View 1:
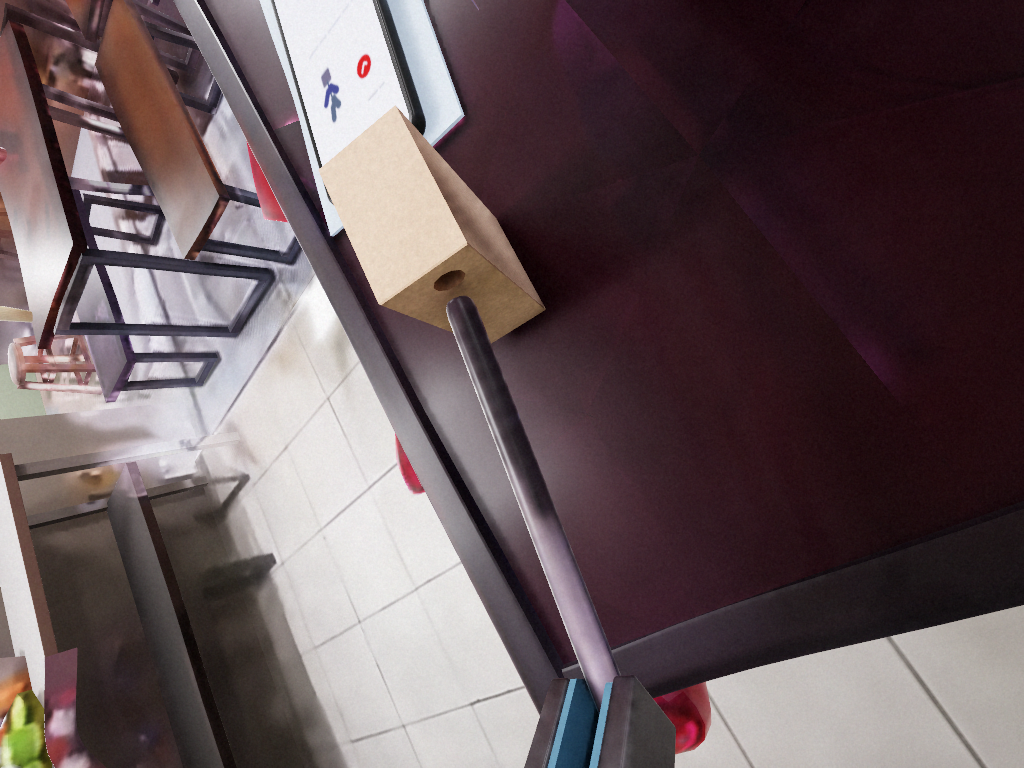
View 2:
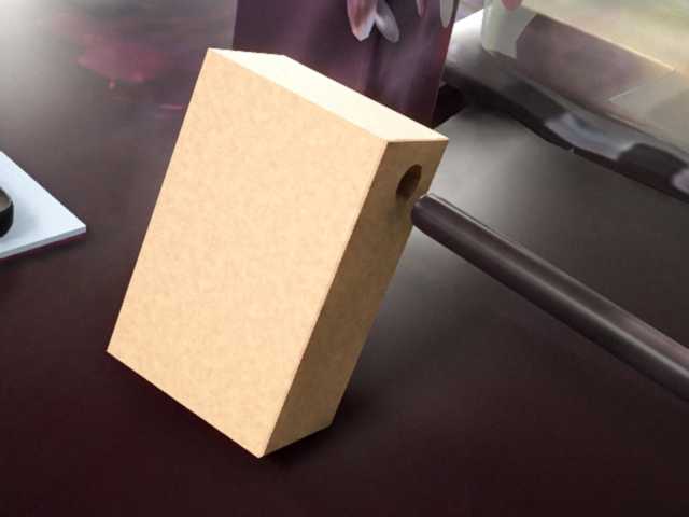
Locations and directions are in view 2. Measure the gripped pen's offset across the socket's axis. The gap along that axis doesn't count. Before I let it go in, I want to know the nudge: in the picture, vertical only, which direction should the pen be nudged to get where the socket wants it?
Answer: Up
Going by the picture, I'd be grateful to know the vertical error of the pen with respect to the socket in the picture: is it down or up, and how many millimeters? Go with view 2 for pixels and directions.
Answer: Down, 3 mm
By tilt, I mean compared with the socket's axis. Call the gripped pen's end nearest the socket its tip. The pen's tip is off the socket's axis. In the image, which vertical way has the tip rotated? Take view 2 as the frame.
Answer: Up
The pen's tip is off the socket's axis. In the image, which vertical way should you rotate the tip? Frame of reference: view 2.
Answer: Down
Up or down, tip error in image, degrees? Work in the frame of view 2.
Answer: Up 3°
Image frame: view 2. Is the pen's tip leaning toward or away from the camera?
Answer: It's leaning away from the camera.
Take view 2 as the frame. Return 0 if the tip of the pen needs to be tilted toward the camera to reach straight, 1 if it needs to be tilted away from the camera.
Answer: 0
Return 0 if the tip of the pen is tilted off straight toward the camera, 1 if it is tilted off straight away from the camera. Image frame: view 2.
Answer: 1
